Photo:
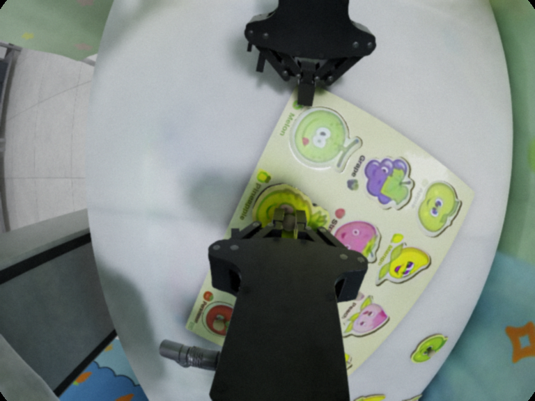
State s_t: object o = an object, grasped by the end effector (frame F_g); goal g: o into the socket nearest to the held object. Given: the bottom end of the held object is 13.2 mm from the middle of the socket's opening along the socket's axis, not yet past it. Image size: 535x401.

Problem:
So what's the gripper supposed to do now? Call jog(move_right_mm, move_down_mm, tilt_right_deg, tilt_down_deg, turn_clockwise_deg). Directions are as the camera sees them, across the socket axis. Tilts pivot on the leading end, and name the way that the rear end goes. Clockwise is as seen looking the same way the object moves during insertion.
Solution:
jog(-2.4, 1.4, 0, -4, 0)

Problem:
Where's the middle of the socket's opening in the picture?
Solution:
[288, 216]

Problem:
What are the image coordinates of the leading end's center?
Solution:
[291, 218]

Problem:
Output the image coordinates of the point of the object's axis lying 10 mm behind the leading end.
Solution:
[291, 222]

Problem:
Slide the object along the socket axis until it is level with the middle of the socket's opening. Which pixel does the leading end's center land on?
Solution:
[290, 214]

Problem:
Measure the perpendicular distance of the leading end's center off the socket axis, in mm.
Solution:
2.7
